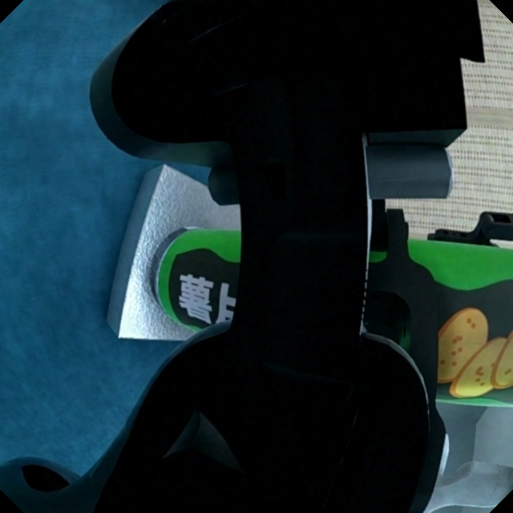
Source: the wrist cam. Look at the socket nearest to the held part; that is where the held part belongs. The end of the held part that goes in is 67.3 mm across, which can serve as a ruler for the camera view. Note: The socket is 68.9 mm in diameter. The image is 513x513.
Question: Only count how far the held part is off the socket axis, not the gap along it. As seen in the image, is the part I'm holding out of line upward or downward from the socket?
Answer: downward
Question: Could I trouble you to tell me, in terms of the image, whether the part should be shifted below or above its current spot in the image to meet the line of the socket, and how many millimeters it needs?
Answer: Above, 2.4 mm
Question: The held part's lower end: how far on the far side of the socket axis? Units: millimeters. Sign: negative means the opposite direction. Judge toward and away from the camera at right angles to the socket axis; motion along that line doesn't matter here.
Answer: -5.7
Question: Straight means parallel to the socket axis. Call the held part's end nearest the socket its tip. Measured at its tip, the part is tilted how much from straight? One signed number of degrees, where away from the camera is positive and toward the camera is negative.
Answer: -5°
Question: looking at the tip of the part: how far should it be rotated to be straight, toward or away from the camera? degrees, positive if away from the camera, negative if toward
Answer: +5°
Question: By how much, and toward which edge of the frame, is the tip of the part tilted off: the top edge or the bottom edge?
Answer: 3° toward the bottom edge
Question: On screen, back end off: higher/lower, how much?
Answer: Higher, 3°
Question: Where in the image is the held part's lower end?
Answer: [196, 278]
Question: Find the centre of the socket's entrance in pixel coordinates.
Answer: [191, 272]
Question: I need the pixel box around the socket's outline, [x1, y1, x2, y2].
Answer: [149, 226, 225, 317]
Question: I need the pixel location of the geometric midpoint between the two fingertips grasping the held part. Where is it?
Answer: [364, 298]
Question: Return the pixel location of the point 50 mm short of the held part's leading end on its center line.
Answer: [257, 291]
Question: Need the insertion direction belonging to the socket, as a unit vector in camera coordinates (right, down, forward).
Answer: [-0.75, -0.12, 0.65]
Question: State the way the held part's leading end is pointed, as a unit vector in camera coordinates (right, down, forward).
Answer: [-0.82, -0.09, 0.57]
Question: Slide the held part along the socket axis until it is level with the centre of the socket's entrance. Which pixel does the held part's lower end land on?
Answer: [184, 274]
